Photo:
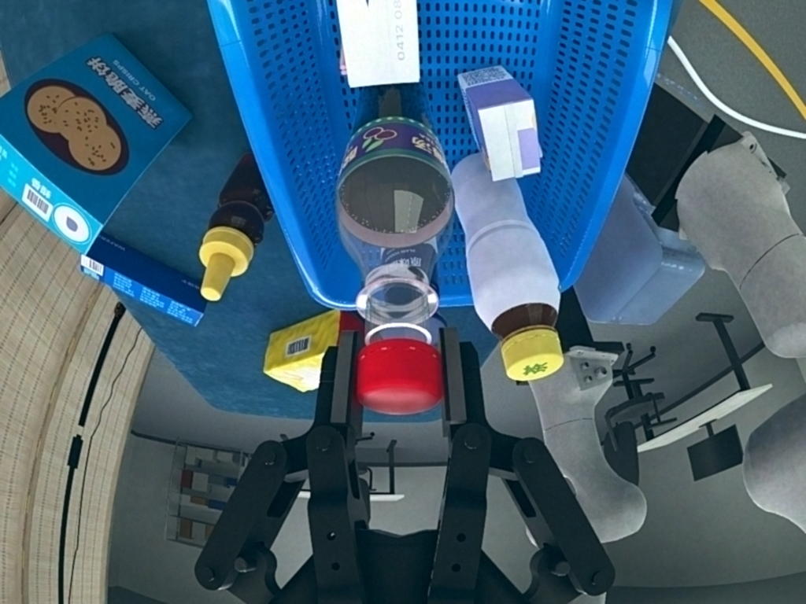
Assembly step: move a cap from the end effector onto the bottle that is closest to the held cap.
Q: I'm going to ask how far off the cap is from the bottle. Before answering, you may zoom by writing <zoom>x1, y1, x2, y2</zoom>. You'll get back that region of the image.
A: <zoom>350, 300, 470, 420</zoom>
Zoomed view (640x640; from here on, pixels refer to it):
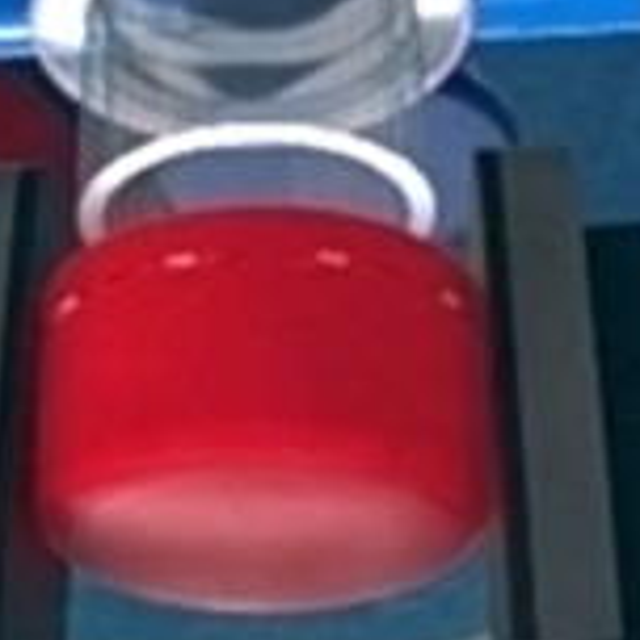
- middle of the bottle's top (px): [256, 221]
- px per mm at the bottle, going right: 14.4
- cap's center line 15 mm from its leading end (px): [263, 517]
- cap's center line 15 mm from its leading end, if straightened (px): [268, 519]
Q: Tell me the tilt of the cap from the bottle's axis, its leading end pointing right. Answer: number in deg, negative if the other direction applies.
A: 1
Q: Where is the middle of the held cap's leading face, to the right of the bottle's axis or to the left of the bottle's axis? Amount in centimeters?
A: right, 0.03 cm
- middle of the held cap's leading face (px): [263, 318]
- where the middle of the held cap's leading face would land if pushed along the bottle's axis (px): [261, 242]
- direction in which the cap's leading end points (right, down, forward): [-0.01, -0.79, 0.62]
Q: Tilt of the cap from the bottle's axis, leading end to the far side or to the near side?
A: far side
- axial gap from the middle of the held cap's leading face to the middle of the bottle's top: 0.61 cm
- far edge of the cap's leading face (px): [265, 413]
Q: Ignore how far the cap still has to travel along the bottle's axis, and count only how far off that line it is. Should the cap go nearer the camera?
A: Yes
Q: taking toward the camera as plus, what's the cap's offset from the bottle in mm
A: -3.0 mm
